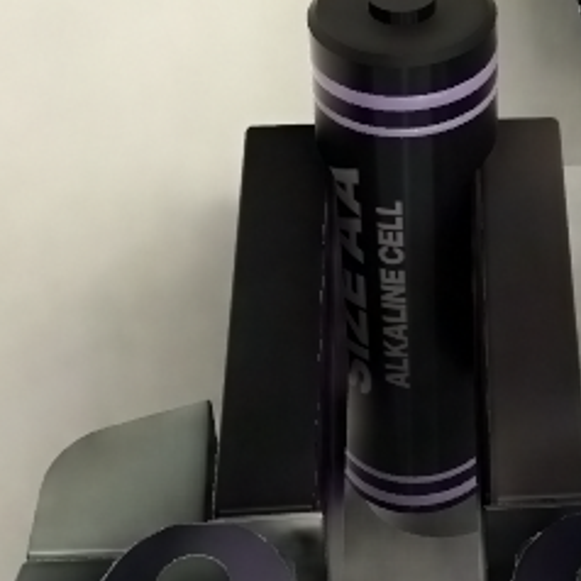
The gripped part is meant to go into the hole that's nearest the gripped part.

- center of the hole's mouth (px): (445, 477)
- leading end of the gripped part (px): (420, 456)
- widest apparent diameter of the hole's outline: 165 px
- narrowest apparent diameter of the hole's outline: 114 px
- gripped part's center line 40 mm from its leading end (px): (404, 104)
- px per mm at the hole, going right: 10.9
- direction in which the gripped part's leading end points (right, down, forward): [-0.04, 0.81, 0.58]
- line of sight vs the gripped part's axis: 42°
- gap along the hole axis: 2.6 mm
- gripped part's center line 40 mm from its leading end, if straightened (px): (408, 77)
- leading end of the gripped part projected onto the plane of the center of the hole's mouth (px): (420, 478)
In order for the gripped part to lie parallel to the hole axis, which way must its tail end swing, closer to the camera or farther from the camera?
farther
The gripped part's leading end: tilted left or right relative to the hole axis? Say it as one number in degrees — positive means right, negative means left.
0
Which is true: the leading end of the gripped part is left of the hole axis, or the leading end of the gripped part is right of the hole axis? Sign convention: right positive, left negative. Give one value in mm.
-2.2
